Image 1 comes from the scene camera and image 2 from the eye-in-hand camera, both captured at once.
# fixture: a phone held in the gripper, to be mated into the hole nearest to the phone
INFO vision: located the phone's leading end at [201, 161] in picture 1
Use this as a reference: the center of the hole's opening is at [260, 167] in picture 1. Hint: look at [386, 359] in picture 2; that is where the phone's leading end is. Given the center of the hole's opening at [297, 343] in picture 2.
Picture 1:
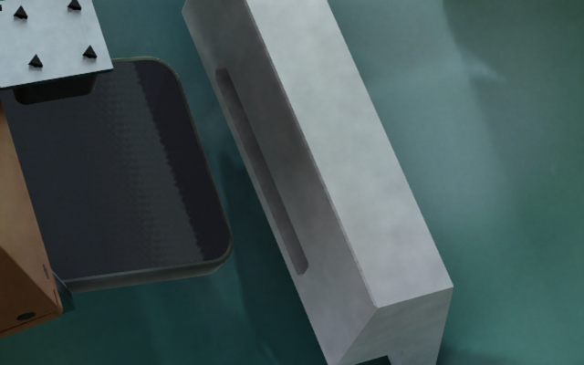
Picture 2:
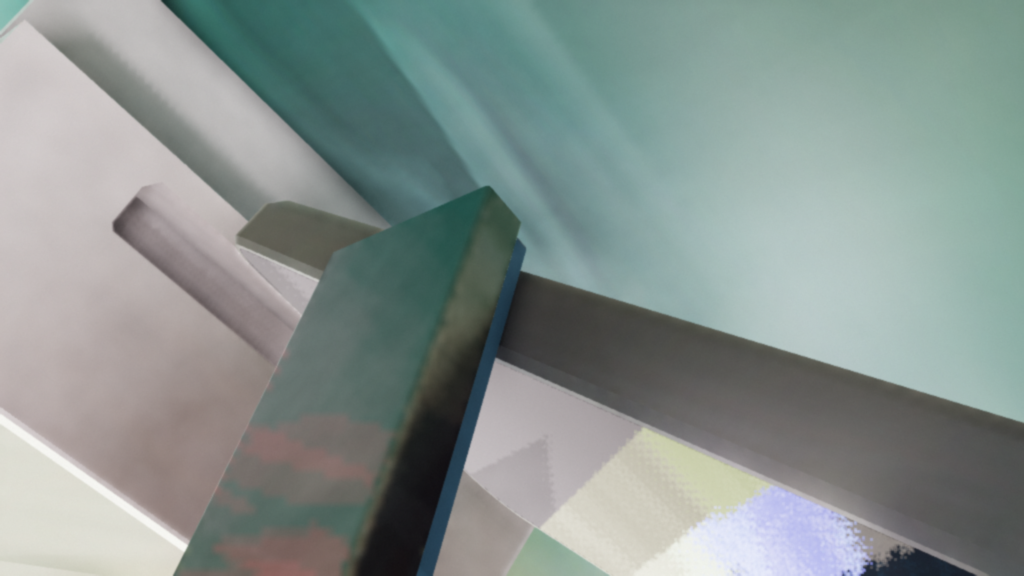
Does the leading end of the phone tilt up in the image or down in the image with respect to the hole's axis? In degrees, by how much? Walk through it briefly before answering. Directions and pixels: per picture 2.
Leading end at [386, 359]
50 mm back along its center line: [533, 436]
If it were straight, that would be at [556, 377]
The difference has a component of 60.8 px down in the image
At about 6.86 px/mm, that's 60.8 / 6.86 = 8.9 mm
Its rear end leans asin(8.9 / 50) = 10° that way, so its leading end points up in the image
Answer: up, 10°
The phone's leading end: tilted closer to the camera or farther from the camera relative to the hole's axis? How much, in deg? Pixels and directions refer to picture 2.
farther, 3°
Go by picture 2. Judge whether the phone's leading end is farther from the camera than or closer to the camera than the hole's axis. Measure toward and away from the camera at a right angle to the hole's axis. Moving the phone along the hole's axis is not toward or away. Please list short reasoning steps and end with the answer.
Picture 2: leading end at [386, 359], hole at [297, 343]
Picture 1: leading end at [201, 161], hole at [260, 167]
Let g be the gap along the axis, d the offset away from picture 2's camera, and s the offset downward in picture 2
s ≈ 1.3 mm
In picture 2 it looks 16.2 mm out along the axis: 0.43 g + 0.9 d - 0.01 s = 16.2
In picture 1 it looks 18.9 mm out along the axis: 0.93 g + 0.31 d - 0.22 s = 18.9
Solving: g = 17.4 mm, d = 9.7 mm
Answer: farther
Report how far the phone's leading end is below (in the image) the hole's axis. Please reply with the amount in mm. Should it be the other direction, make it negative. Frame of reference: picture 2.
1.3
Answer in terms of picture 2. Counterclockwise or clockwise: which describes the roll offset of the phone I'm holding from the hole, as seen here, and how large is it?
Clockwise, 2°.
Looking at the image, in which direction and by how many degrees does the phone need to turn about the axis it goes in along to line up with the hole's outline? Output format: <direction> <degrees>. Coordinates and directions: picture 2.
counterclockwise 2
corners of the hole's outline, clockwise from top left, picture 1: [221, 56], [309, 265], [299, 280], [213, 74]
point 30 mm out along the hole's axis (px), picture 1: [179, 187]
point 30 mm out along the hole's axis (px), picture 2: [375, 351]
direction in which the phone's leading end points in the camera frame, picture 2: [-0.52, -0.17, 0.84]
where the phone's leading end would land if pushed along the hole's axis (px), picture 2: [342, 354]
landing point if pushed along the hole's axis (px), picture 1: [248, 150]
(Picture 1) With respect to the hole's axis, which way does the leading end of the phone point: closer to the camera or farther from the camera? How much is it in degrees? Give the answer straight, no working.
farther, 8°
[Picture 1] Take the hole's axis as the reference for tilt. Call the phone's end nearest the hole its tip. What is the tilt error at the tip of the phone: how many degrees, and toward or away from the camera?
8° away from the camera
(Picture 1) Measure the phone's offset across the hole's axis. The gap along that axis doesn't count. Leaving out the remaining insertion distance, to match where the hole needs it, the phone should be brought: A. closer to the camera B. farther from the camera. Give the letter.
A
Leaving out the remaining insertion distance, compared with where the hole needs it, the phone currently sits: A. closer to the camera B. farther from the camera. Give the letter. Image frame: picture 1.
B
